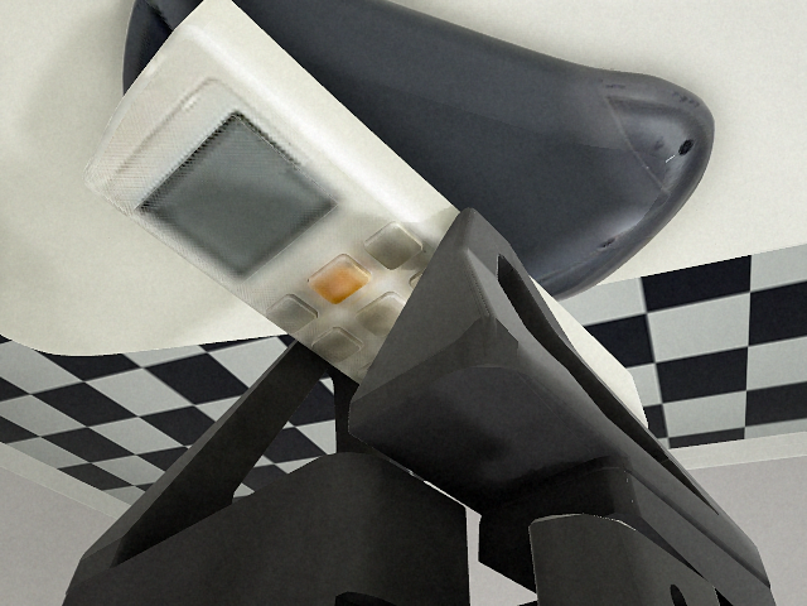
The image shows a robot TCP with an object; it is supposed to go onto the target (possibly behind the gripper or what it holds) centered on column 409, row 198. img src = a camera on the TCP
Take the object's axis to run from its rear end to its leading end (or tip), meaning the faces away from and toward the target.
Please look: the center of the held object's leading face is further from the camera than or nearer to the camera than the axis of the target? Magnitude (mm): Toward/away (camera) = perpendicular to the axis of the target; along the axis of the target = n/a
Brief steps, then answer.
Leading end at (405, 273), target at (409, 198)
Gap along the axis ≈ 14.6 mm
Pushed straight on, it lands at (407, 231)
Its miss has a component of 33.8 px further from the camera
Scale that way ≈ 2.91 px/mm
Offset = 33.8 / 2.91 = 11.6 mm
Answer: 11.6 mm further

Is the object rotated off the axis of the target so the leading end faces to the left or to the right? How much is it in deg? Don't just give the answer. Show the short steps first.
Leading end at (405, 273)
10 mm back along its center line: (404, 300)
If it were straight, that would be at (404, 305)
The difference has a component of 0.3 px to the left
At about 4.25 px/mm, that's 0.3 / 4.25 = 0.1 mm
Its rear end leans asin(0.1 / 10) = 1° that way, so its leading end points to the right
Answer: 1° right

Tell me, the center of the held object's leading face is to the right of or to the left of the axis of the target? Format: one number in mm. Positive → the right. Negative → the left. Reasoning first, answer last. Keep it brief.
Leading end at (405, 273), target at (409, 198)
Gap along the axis ≈ 14.6 mm
Pushed straight on, it lands at (407, 231)
Its miss has a component of 0.3 px to the left
Scale that way ≈ 3.92 px/mm
Offset = 0.3 / 3.92 = 0.1 mm
Answer: -0.1

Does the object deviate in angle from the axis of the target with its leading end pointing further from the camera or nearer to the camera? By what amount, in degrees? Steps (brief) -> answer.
If it were straight, the object would be seen about 48° from end-on
It's seen about 39° from end-on
Its rear end leans 48 - 39 = 9° nearer to the camera, so its leading end points further from the camera
Answer: 9° further

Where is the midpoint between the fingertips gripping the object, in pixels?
(408, 278)

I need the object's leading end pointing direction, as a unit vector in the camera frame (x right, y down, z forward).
[0.04, -0.67, 0.75]

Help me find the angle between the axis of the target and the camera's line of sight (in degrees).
41
